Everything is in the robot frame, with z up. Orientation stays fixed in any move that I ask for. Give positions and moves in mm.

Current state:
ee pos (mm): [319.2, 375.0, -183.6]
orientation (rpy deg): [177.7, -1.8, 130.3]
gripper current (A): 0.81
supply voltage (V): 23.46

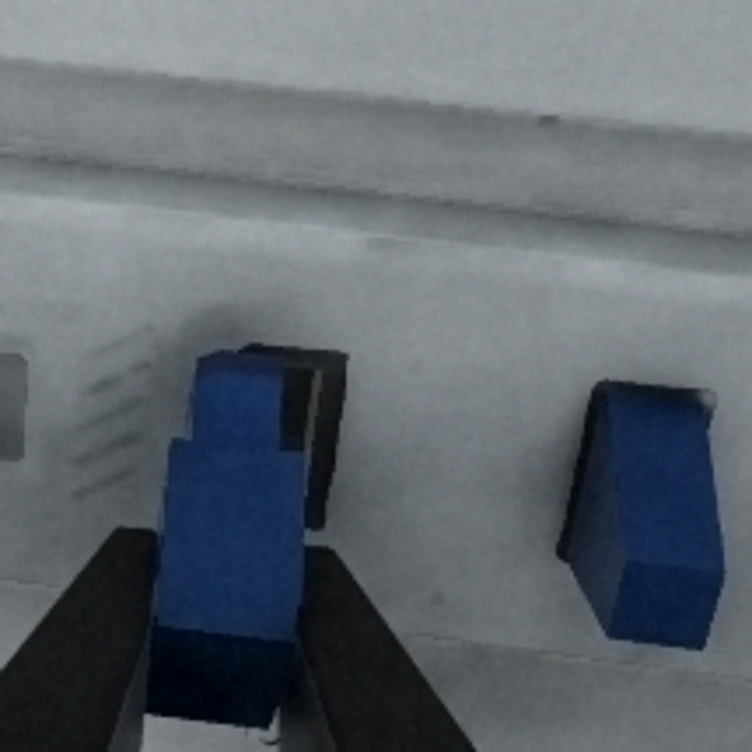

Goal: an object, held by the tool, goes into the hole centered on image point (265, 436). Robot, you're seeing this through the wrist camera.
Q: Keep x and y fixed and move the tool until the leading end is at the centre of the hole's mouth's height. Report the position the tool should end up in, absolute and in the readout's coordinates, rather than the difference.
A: [319.2, 375.0, -190.6]

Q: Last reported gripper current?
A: 0.81 A
